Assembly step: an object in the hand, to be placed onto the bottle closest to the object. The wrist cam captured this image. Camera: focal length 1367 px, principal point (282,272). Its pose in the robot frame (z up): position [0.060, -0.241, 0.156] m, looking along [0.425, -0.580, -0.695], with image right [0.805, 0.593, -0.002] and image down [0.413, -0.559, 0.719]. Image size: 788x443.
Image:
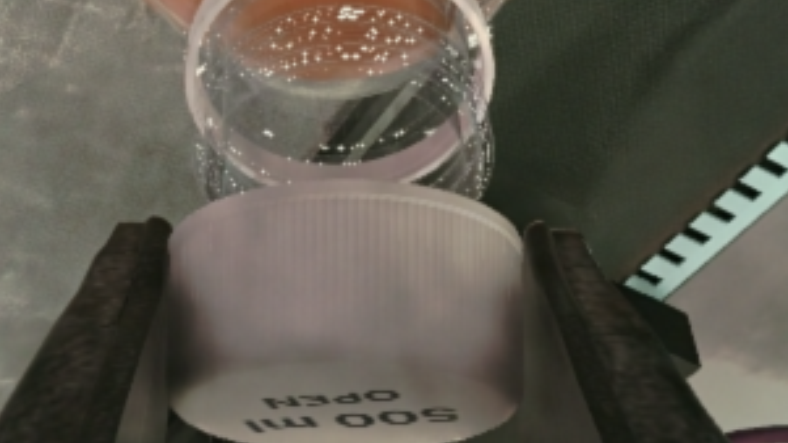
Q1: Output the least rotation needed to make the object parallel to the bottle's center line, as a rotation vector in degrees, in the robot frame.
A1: [-18, -13, 0]
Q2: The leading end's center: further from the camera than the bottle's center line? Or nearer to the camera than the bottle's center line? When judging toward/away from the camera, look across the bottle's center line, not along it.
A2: Further
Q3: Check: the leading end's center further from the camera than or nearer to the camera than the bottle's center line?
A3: Further
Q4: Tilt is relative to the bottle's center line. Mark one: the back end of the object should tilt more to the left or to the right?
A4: right
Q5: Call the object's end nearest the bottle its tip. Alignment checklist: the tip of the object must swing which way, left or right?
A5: left
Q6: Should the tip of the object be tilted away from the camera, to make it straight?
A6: Yes
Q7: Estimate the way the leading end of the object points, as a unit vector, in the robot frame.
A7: [-0.22, 0.31, -0.92]
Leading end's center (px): (343,254)
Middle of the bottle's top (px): (339,176)
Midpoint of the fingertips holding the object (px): (344,224)
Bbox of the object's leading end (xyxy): [167, 178, 521, 314]
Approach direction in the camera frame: [0.00, -0.72, 0.70]
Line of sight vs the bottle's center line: 42°
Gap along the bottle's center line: 8.2 mm
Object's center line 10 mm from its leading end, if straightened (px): (347,342)
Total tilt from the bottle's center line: 22°
